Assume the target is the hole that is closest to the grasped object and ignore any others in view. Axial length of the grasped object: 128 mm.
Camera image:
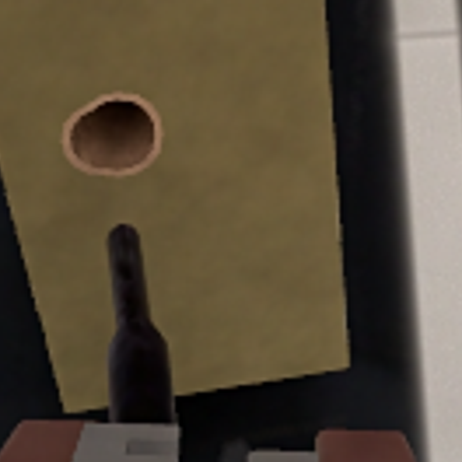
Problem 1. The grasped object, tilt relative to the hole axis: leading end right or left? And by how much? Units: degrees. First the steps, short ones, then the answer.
Leading end at [122, 239]
10 mm back along its center line: [138, 355]
If it were straight, that would be at [137, 359]
The difference has a component of 2.0 px right
At about 17.6 px/mm, that's 2.0 / 17.6 = 0.1 mm
Its tail end leans asin(0.1 / 10) = 1° that way, so its leading end points left
So: 1° left
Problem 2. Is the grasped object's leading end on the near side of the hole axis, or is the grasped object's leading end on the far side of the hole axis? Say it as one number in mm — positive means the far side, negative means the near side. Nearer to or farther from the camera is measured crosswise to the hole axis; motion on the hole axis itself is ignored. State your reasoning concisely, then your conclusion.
Leading end at [122, 239], hole at [114, 135]
Gap along the axis ≈ 2.5 mm
Pushed straight in, it lands at [119, 211]
Its miss has a component of 75.9 px to the far side
Scale that way ≈ 12.39 px/mm
Offset = 75.9 / 12.39 = 6.1 mm
So: 6.1
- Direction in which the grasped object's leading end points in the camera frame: [-0.18, -0.71, 0.69]
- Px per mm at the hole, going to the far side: 13.0
